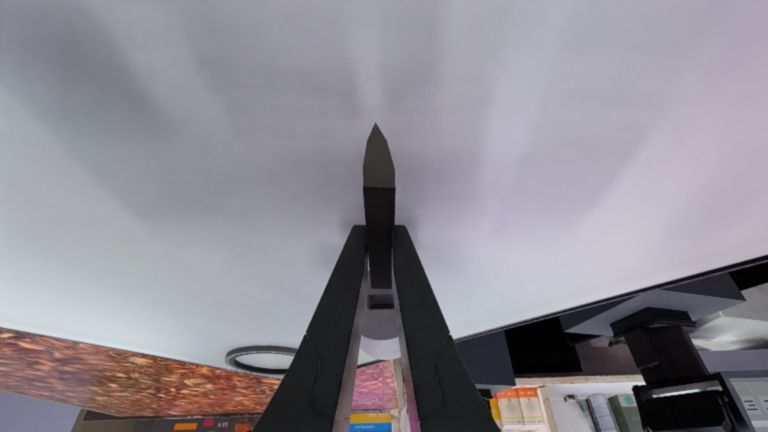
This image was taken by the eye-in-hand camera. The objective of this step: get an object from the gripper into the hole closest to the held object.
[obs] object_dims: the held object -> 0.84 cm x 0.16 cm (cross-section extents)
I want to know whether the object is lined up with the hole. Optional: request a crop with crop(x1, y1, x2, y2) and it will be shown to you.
crop(320, 250, 430, 360)
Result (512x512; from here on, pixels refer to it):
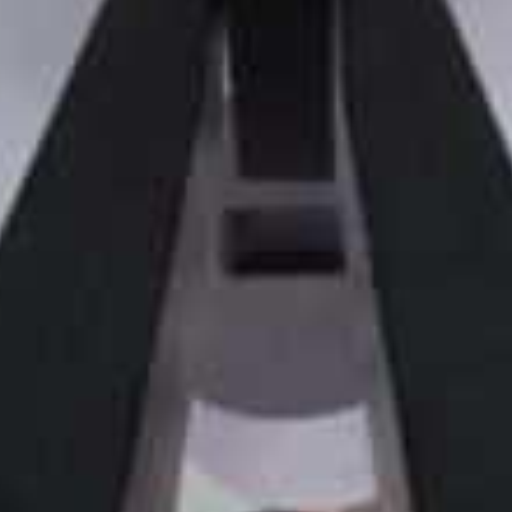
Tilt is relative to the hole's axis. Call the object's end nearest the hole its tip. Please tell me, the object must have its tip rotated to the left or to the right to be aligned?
To the right.
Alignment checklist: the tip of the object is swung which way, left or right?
left
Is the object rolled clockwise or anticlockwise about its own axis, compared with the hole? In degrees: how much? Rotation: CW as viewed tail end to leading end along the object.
3 degrees clockwise
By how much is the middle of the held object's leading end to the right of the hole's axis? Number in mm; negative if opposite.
0.8
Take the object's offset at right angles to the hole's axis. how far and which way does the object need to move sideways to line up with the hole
0.8 mm left
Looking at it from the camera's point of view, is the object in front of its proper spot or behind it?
front
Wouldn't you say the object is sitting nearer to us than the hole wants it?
Yes
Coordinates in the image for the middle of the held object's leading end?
(286, 173)
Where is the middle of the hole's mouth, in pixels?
(290, 240)
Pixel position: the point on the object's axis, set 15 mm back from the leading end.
(285, 90)
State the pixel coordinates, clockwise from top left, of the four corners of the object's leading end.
(237, 163), (336, 167), (336, 184), (236, 180)
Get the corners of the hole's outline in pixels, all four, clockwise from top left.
(219, 208), (360, 203), (362, 273), (218, 277)
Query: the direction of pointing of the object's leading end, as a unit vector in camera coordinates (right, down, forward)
[0.00, 0.59, 0.81]
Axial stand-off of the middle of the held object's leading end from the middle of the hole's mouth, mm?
23.9 mm
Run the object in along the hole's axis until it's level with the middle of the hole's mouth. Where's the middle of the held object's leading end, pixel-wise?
(305, 281)
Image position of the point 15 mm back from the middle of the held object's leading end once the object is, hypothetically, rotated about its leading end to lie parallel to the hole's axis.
(272, 89)
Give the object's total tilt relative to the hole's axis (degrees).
4
